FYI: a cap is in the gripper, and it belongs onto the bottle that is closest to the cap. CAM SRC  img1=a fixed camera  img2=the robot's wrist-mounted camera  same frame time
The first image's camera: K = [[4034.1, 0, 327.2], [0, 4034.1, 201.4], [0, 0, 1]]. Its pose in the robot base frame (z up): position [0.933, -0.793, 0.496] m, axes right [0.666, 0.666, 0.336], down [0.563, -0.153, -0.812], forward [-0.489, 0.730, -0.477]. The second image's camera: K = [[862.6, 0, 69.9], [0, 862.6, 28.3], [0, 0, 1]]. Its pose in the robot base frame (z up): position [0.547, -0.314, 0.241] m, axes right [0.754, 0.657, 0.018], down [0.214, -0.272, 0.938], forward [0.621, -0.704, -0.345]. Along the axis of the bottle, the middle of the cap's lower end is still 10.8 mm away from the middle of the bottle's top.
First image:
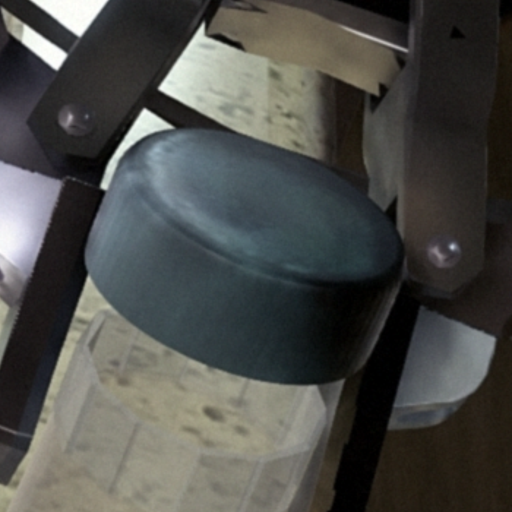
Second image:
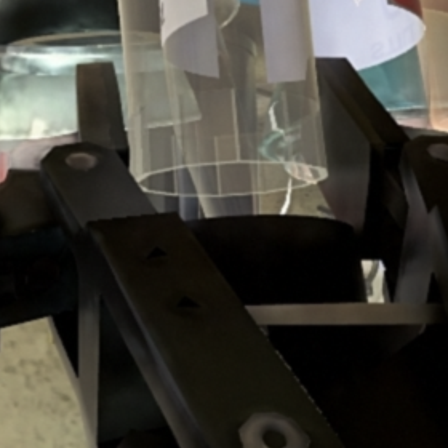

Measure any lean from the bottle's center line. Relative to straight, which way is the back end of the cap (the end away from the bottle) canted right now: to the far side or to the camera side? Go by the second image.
Camera side
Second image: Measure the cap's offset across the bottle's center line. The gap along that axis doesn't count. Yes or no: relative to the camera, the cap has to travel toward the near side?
No
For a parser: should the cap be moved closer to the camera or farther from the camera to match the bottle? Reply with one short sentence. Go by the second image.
It should be moved farther from the camera.
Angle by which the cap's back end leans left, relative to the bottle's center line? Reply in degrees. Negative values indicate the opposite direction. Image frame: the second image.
-1.1
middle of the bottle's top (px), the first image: [203, 378]
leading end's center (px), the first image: [227, 300]
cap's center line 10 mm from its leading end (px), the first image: [252, 237]
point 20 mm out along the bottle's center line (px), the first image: [252, 258]
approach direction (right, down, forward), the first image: [-0.34, 0.81, 0.48]
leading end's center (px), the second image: [232, 239]
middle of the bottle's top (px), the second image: [227, 180]
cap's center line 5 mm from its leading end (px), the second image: [235, 269]
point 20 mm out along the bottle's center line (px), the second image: [237, 296]
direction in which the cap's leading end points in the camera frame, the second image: [-0.03, -0.91, 0.41]
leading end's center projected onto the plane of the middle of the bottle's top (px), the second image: [227, 176]
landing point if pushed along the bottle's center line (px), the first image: [201, 364]
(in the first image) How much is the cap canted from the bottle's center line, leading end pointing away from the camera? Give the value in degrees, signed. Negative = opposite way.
-4.0
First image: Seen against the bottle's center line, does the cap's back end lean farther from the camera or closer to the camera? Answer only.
farther
